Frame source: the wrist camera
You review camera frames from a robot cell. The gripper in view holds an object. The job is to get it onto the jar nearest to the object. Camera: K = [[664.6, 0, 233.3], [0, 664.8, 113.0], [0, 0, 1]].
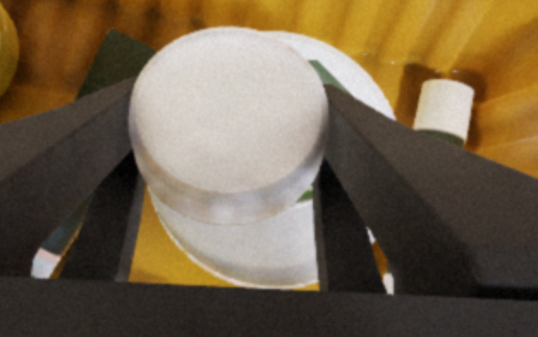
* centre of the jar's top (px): (290, 120)
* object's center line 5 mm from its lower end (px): (228, 119)
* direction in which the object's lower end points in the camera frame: [-0.01, 0.51, 0.86]
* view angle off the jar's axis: 15°
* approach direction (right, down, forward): [0.00, 0.26, 0.96]
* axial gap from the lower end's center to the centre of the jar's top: 15.3 mm
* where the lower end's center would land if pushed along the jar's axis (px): (229, 153)
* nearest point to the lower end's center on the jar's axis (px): (297, 97)
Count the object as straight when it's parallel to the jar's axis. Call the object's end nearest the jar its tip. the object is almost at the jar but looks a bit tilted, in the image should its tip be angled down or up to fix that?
its tip should be angled up.
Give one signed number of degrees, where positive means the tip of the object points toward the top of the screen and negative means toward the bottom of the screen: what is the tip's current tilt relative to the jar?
-16
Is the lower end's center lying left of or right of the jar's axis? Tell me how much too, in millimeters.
left, 11.6 mm
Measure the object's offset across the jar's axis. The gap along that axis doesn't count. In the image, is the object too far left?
Yes
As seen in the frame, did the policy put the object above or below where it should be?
Below
